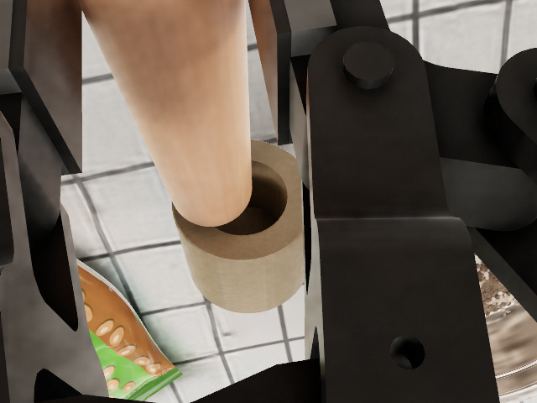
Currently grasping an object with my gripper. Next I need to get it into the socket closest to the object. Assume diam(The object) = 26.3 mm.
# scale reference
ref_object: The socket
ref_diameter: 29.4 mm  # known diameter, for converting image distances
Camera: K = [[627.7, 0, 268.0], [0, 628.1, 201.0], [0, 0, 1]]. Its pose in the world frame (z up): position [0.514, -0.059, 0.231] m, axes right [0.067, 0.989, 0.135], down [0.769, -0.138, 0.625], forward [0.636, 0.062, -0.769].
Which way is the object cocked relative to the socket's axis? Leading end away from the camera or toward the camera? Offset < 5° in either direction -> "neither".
Away

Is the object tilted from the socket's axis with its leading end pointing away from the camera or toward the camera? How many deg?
Away, 15°

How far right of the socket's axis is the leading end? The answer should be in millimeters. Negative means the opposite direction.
-9.9

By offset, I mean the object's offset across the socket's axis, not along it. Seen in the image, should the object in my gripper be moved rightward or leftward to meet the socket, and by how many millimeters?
Rightward, 9.9 mm

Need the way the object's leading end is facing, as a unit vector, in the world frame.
[0.83, 0.01, -0.56]

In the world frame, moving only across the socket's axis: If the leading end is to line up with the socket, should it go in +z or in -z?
+z

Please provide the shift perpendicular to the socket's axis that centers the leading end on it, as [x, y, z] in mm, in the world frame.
[0.4, 9.9, 1.0]

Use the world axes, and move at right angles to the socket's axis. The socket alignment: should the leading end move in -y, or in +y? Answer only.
+y
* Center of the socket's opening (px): x=243, y=196
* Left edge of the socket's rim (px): x=199, y=202
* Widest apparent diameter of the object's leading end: 80 px
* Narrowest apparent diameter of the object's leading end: 76 px
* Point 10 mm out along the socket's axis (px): x=241, y=179
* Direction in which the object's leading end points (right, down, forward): [-0.01, 0.28, 0.96]
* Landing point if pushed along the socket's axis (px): x=213, y=197
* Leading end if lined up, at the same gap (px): x=242, y=187
